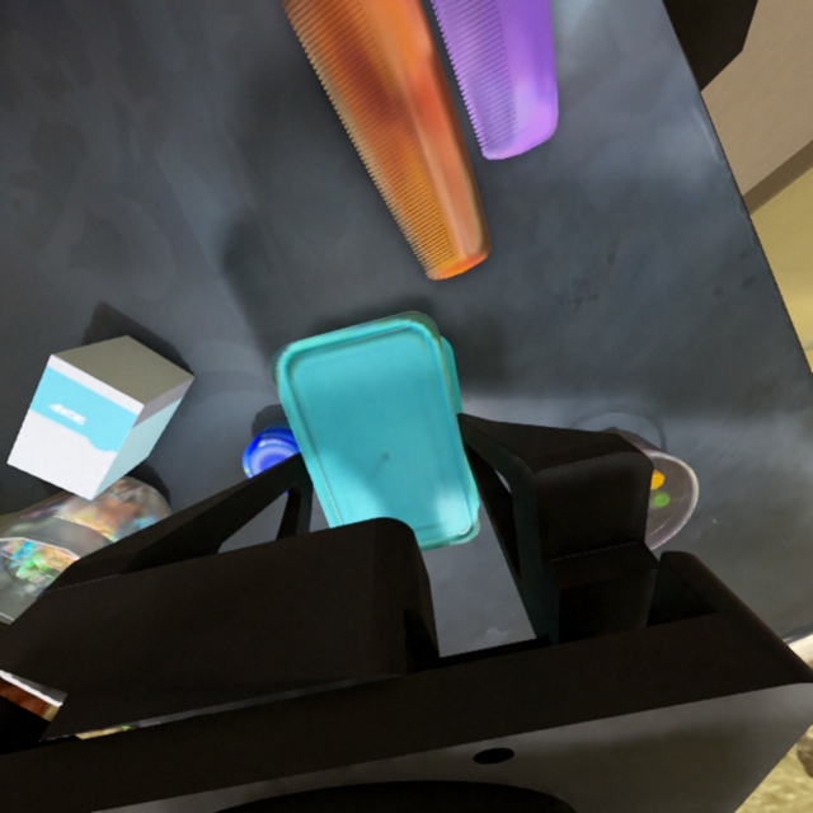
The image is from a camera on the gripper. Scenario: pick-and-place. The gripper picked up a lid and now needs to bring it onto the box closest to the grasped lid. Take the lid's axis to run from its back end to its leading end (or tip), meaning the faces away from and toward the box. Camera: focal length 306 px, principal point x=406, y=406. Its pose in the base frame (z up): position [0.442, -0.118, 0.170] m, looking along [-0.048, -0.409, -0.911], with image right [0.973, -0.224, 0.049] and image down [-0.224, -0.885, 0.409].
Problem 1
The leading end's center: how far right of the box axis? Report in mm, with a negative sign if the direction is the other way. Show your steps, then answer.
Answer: Leading end at x=384, y=449, box at x=401, y=451
Gap along the axis ≈ 14.1 mm
Pushed straight on, it lands at x=385, y=433
Its miss has a component of 15.6 px left
Scale that way ≈ 2.02 px/mm
Offset = 15.6 / 2.02 = 7.7 mm
Final answer: -7.7
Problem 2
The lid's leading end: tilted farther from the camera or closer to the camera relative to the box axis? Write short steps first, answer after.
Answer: If it were straight, the lid would be seen about 32° from end-on
It's seen about 25° from end-on
Its back end leans 32 - 25 = 7° closer to the camera, so its leading end points farther from the camera
Final answer: farther
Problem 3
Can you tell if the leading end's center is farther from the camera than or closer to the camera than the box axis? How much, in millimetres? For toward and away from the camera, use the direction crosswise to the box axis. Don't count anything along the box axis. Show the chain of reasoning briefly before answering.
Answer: Leading end at x=384, y=449, box at x=401, y=451
Gap along the axis ≈ 14.1 mm
Pushed straight on, it lands at x=385, y=433
Its miss has a component of 17.8 px closer to the camera
Scale that way ≈ 1.74 px/mm
Offset = 17.8 / 1.74 = 10.2 mm
Final answer: 10.2 mm closer
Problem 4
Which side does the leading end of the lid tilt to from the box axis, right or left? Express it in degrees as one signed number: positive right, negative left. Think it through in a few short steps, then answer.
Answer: Leading end at x=384, y=449
10 mm back along its center line: x=383, y=459
If it were straight, that would be at x=384, y=462
The difference has a component of 0.7 px left
At about 2.41 px/mm, that's 0.7 / 2.41 = 0.3 mm
Its back end leans asin(0.3 / 10) = 2° that way, so its leading end points right
Final answer: 2
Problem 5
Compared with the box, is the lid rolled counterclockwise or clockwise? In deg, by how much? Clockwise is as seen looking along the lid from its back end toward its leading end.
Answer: 1° counterclockwise
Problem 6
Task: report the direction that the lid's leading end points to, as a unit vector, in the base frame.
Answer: [0.00, -0.13, -0.99]
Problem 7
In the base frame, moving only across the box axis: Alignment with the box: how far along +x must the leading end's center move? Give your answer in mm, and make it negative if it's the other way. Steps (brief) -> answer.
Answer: Move right ≈ 7.8 mm, along [0.97, -0.23, 0.00]
Move farther from the camera ≈ 10.3 mm, along [-0.23, -0.97, 0.00]
x: 7.8 × 0.97 + 10.3 × -0.23 = 5.2 mm
Final answer: 5.2
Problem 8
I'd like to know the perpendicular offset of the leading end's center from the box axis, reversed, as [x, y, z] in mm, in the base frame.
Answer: [5.2, -11.7, 0.0]
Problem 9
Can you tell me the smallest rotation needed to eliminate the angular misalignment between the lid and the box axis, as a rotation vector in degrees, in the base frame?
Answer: [7, 0, 0]
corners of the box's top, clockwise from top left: x=295, y=365, x=449, y=328, x=481, y=516, x=365, y=541
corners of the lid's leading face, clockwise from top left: x=265, y=349, x=432, y=305, x=481, y=530, x=347, y=560
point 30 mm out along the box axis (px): x=403, y=490
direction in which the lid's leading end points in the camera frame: [-0.02, -0.29, 0.96]
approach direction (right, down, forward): [-0.05, -0.41, 0.91]
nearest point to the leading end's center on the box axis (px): x=402, y=467
